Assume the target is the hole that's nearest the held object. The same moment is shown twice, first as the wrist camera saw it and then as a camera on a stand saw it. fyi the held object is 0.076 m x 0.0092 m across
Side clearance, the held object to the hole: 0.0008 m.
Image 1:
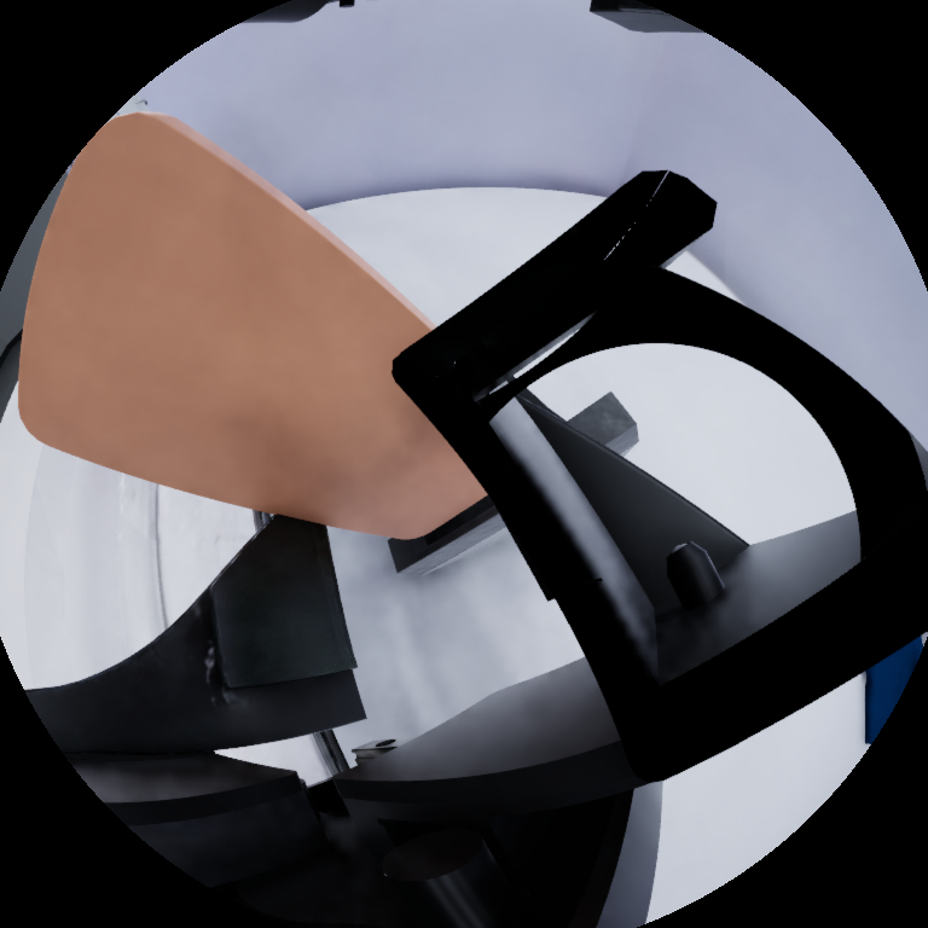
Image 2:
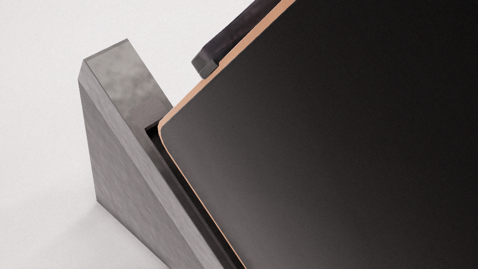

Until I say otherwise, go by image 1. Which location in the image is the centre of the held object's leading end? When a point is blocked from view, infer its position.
[475, 492]
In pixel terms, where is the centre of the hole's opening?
[487, 496]
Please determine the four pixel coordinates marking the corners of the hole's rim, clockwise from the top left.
[421, 527], [554, 439], [566, 459], [427, 546]
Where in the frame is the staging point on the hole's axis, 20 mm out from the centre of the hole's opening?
[465, 486]
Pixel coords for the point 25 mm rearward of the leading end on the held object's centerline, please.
[443, 478]
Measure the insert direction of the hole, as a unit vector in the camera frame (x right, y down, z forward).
[0.50, 0.29, 0.81]
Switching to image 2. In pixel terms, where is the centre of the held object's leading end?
[219, 209]
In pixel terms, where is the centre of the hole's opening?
[211, 206]
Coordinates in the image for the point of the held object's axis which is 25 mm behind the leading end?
[248, 201]
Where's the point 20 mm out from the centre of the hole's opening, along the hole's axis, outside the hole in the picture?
[231, 199]
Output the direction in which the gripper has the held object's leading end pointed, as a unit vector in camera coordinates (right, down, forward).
[-0.41, 0.24, 0.88]
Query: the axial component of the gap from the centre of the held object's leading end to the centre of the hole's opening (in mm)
8.1
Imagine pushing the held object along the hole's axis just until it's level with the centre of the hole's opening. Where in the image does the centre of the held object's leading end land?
[211, 212]
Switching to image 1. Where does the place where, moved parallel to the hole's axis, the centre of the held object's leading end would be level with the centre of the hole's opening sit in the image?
[483, 496]
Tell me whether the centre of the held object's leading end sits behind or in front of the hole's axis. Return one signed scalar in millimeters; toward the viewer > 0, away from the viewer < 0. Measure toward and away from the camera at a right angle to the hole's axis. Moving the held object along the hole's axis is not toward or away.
-2.0
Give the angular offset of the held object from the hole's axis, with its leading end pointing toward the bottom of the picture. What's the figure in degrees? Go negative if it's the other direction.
-1
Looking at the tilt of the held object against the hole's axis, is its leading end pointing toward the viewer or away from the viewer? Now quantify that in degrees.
0°
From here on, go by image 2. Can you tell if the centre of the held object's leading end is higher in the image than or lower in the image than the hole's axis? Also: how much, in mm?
2.0 mm lower
